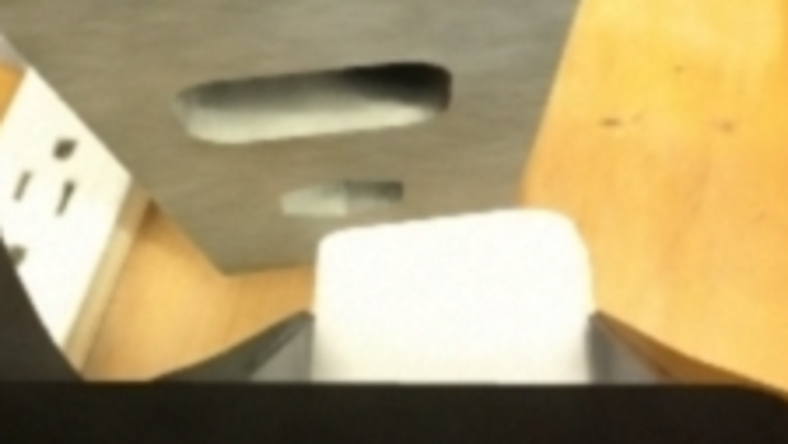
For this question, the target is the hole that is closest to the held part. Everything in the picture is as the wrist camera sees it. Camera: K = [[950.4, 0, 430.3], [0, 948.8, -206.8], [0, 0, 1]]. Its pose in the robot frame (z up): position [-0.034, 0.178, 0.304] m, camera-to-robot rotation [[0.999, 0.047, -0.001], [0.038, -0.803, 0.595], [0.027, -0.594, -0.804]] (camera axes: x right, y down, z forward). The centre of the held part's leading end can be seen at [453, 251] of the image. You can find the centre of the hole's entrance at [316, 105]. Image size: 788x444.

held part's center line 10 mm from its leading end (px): [454, 318]
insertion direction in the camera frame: [-0.11, -0.80, 0.59]
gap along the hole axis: 0.0251 m
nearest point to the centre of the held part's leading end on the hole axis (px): [322, 262]
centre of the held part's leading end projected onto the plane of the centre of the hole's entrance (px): [436, 99]
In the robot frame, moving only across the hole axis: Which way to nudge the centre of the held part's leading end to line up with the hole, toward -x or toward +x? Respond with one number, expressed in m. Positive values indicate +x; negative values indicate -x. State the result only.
-0.0209
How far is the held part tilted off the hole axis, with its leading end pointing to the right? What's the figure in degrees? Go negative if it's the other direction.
7
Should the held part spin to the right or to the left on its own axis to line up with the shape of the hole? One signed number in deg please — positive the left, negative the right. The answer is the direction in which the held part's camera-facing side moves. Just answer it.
-17
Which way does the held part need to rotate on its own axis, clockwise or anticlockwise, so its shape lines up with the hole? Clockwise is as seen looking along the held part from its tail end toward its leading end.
clockwise
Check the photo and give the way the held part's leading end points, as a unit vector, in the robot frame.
[-0.03, 0.99, -0.17]
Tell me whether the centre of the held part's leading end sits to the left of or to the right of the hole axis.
right
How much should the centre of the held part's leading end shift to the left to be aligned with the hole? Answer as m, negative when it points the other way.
0.0211
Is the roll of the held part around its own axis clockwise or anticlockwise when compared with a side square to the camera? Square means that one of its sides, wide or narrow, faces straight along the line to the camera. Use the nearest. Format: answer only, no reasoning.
anticlockwise
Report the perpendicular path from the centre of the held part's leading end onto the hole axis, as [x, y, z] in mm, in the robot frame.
[-20.9, -3.1, 3.4]
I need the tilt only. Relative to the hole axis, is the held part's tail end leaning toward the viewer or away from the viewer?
toward
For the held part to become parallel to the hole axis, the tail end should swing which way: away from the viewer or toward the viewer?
away
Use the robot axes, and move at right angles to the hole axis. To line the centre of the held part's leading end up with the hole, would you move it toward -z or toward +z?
+z
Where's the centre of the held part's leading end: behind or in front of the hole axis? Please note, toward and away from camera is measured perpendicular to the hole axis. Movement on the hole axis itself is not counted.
behind
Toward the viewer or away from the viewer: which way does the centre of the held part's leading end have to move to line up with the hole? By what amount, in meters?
0.0036 m toward
